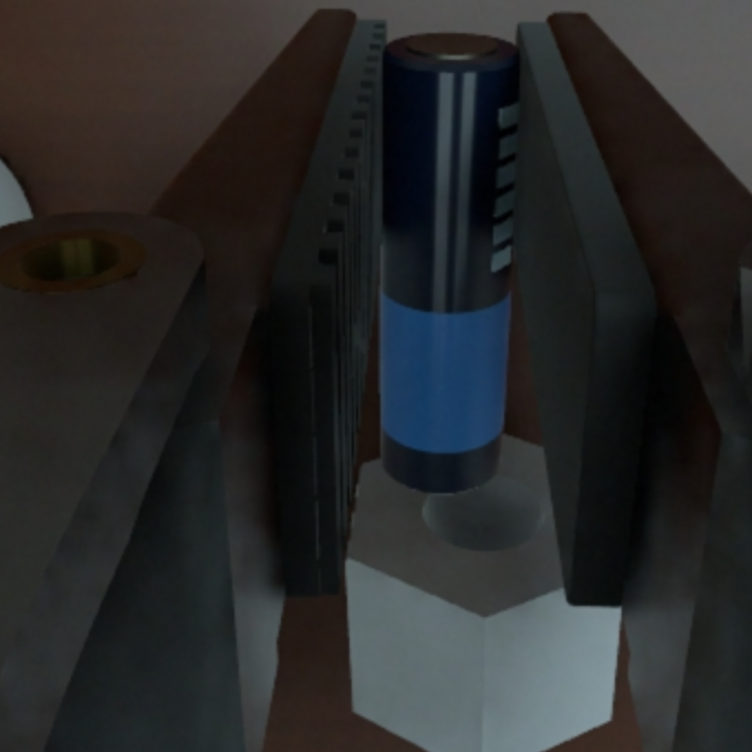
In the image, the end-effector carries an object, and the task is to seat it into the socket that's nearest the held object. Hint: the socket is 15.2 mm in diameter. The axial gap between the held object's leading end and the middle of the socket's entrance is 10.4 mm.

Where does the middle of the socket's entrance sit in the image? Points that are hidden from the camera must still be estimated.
x=483, y=510

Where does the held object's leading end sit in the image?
x=440, y=471

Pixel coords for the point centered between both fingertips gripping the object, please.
x=449, y=121

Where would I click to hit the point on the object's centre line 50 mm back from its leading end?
x=451, y=45

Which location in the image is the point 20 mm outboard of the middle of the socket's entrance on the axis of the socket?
x=486, y=374

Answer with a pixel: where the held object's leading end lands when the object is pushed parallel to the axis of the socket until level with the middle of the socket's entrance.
x=440, y=541

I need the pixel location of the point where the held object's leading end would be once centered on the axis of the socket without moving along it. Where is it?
x=484, y=442

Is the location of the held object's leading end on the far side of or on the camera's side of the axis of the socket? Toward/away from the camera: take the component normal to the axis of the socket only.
camera's side

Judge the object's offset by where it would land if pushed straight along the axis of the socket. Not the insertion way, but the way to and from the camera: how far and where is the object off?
6.0 mm too close to the camera

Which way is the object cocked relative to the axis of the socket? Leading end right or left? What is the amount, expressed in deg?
left, 1 deg

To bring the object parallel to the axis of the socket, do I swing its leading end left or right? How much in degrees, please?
right, 1 deg

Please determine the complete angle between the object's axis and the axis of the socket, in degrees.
2 deg
